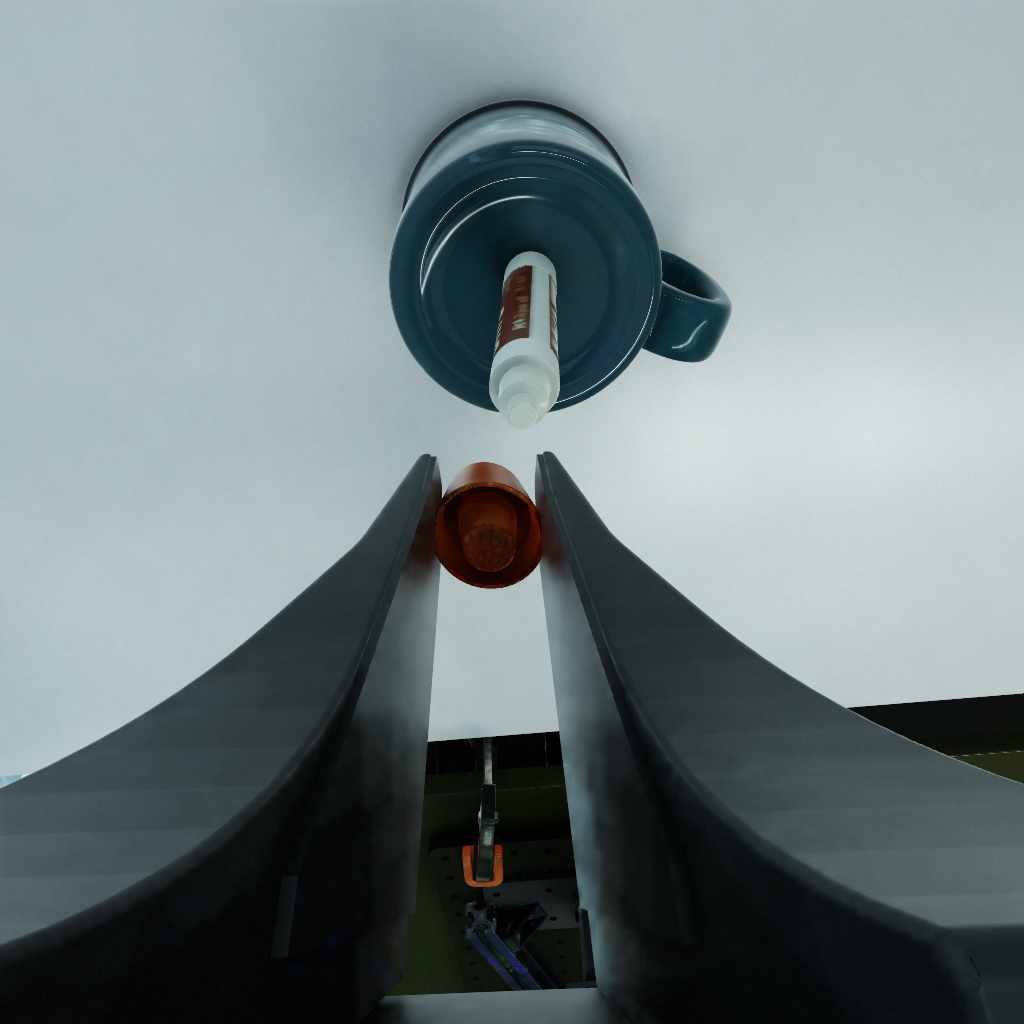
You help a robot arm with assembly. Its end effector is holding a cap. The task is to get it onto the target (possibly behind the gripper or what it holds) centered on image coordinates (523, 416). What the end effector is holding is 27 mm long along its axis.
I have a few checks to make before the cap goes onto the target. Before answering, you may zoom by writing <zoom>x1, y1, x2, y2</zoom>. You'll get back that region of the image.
<zoom>270, 310, 620, 660</zoom>
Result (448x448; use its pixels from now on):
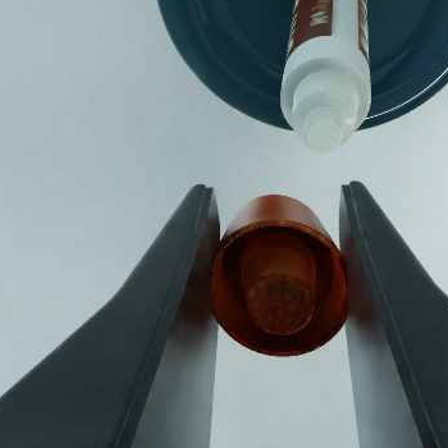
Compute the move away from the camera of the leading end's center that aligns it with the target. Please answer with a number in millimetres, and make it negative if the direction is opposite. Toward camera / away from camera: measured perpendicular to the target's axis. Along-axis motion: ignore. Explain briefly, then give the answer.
Leading end at [277, 241], target at [323, 136]
Gap along the axis ≈ 31.2 mm
Pushed straight on, it lands at [279, 146]
Its miss has a component of 8.8 px farther from the camera
Scale that way ≈ 5.16 px/mm
Offset = 8.8 / 5.16 = 1.7 mm
Answer: -1.7
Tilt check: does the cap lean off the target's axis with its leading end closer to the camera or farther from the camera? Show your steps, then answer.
If it were straight, the cap would be seen about 32° from end-on
It's seen about 18° from end-on
Its back end leans 32 - 18 = 14° closer to the camera, so its leading end points farther from the camera
Answer: Farther
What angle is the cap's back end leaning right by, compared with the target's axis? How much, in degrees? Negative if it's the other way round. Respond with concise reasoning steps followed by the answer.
Leading end at [277, 241]
20 mm back along its center line: [271, 290]
If it were straight, that would be at [275, 323]
The difference has a component of 3.0 px left
At about 7.72 px/mm, that's 3.0 / 7.72 = 0.4 mm
Its back end leans asin(0.4 / 20) = 1° that way, so its leading end points right
Answer: -1
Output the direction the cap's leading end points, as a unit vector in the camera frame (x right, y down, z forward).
[0.01, -0.33, 0.94]
